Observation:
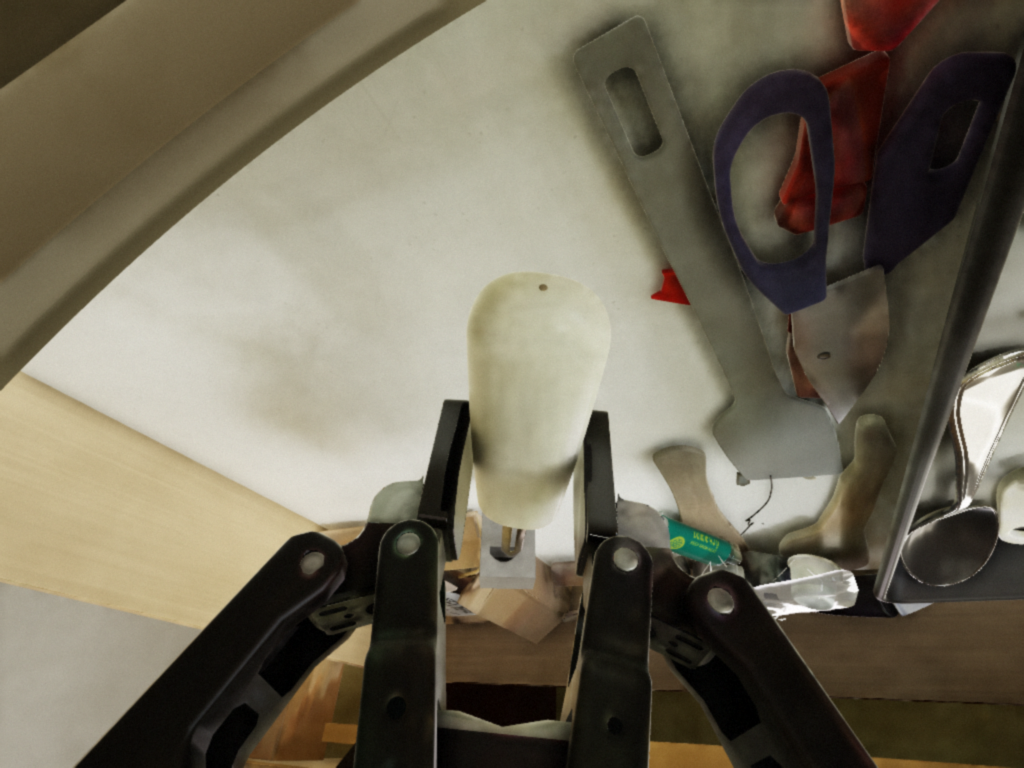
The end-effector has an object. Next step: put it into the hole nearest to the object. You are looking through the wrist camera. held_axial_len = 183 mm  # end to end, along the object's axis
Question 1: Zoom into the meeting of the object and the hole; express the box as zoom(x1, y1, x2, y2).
zoom(470, 520, 570, 620)
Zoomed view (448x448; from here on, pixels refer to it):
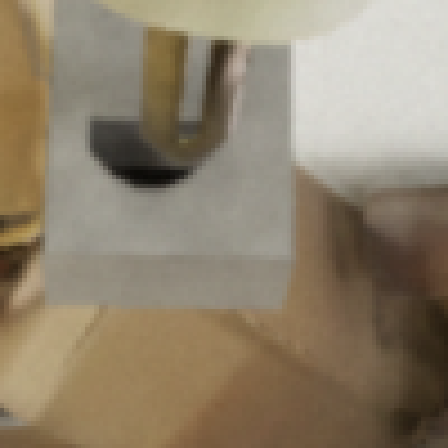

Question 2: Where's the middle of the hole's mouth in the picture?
(151, 153)

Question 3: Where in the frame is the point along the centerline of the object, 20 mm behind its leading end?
(192, 106)

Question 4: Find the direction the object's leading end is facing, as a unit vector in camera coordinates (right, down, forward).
[-0.04, 0.55, 0.84]

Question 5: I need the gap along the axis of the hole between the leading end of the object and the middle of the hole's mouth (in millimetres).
9 mm

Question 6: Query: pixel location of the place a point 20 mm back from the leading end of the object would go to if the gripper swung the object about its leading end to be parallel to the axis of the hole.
(190, 102)

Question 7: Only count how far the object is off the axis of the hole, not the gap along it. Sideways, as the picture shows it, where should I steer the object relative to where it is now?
Further left

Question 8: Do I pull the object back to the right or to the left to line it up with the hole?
left

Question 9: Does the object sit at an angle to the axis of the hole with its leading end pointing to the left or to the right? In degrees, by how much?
left, 1°

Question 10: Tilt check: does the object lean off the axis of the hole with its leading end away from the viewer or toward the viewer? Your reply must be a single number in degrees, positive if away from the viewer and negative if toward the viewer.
+1

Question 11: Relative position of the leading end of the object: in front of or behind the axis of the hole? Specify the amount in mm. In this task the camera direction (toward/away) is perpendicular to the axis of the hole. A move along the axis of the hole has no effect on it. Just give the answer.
in front, 3 mm

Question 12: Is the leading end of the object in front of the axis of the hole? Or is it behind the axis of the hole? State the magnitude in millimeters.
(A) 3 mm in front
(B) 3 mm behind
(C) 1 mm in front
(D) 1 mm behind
A
